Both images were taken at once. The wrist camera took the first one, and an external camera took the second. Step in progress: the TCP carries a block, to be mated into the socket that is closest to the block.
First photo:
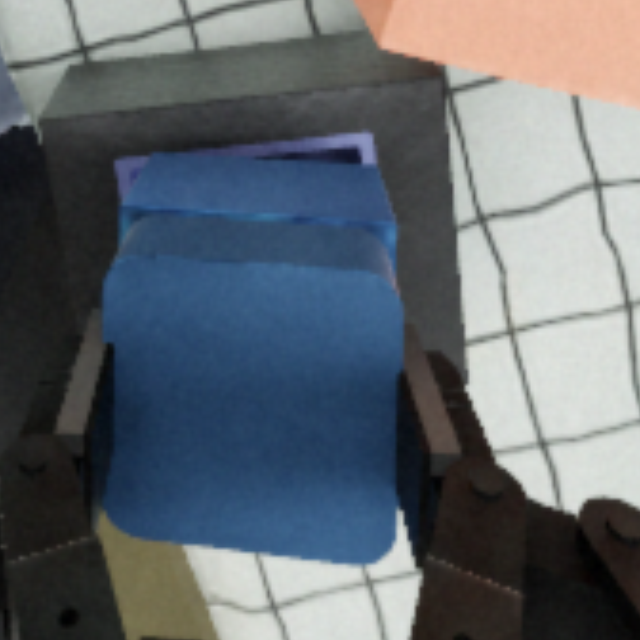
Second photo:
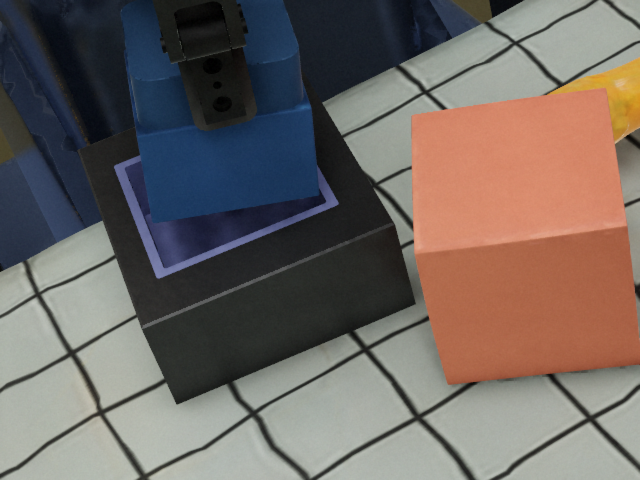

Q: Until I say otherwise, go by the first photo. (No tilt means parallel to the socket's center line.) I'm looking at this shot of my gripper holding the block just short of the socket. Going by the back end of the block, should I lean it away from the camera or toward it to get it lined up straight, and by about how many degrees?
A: Away from the camera, 10°
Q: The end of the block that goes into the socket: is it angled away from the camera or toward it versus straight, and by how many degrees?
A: Away from the camera, 10°
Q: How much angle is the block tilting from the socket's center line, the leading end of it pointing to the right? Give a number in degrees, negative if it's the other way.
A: +4
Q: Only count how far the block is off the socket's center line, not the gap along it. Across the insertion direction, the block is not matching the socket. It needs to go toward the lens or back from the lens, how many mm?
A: Back from the lens, 4.2 mm.
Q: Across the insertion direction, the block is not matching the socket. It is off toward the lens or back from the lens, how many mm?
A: Toward the lens, 4.2 mm.
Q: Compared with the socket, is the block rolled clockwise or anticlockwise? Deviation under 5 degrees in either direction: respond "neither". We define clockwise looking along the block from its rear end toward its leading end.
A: clockwise
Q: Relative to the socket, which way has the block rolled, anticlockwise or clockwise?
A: clockwise
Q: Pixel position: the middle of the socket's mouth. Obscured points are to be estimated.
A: [257, 261]
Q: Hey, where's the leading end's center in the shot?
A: [260, 269]
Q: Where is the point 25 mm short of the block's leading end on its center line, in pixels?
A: [255, 318]
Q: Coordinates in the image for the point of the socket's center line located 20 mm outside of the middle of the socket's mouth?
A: [260, 309]
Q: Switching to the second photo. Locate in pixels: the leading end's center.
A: [225, 163]
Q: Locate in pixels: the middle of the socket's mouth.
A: [221, 184]
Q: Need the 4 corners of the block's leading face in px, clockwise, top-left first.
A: [138, 132], [292, 107], [320, 196], [152, 224]
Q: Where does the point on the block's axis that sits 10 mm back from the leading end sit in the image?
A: [222, 141]
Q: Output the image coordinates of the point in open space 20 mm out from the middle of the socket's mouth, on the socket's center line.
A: [207, 145]
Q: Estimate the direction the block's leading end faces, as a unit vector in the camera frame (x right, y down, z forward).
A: [0.07, 0.79, 0.61]
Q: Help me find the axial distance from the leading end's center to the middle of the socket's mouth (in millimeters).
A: 9.6
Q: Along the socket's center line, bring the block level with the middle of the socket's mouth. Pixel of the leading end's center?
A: [232, 181]
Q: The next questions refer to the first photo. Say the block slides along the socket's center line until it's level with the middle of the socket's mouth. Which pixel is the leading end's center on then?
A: [259, 248]
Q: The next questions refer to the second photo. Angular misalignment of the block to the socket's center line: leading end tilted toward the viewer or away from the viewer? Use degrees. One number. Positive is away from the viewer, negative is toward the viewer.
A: -4
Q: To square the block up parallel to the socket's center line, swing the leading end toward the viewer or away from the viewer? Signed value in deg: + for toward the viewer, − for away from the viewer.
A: -4
